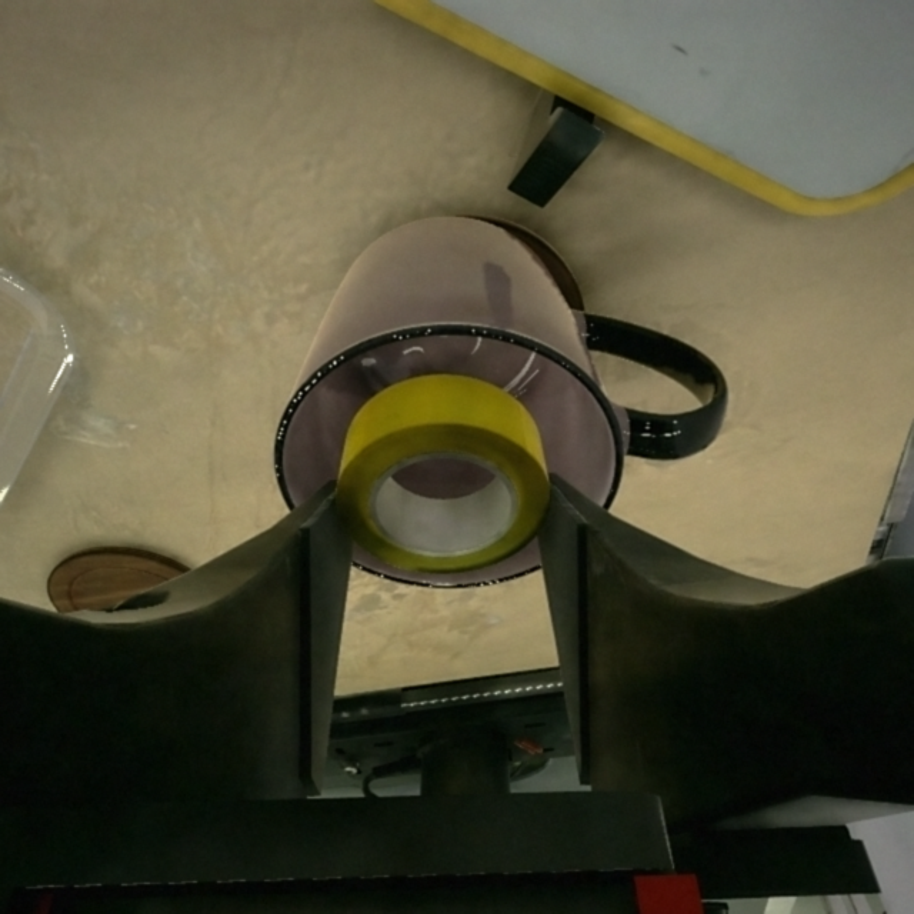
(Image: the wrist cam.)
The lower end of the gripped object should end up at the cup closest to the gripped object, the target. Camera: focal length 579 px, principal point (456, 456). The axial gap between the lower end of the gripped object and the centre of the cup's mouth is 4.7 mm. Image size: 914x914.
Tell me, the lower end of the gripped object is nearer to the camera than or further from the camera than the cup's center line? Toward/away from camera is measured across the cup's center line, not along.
nearer
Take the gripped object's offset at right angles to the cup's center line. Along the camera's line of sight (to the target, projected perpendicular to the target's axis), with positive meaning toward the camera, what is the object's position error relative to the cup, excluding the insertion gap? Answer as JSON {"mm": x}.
{"mm": 12}
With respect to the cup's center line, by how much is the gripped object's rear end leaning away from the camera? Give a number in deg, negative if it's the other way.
1
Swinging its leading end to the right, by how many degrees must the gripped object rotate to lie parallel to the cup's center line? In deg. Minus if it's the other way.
0
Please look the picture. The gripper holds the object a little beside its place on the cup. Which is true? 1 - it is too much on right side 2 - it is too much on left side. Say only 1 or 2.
2
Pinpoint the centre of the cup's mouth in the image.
(449, 479)
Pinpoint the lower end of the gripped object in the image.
(443, 456)
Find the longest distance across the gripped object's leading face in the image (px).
195 px
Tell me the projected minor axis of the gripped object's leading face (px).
148 px
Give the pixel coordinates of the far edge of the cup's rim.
(449, 581)
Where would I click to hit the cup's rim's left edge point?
(286, 479)
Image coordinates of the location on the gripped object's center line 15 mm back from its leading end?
(443, 500)
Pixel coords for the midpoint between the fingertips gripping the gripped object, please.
(443, 468)
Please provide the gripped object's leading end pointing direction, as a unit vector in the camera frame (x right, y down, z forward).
[-0.02, -0.66, 0.76]
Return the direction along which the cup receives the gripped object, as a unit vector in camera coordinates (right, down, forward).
[-0.01, -0.64, 0.77]
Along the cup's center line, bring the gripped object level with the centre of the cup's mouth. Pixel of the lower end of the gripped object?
(443, 444)
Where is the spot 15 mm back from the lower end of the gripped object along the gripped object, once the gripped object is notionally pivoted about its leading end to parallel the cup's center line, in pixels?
(443, 499)
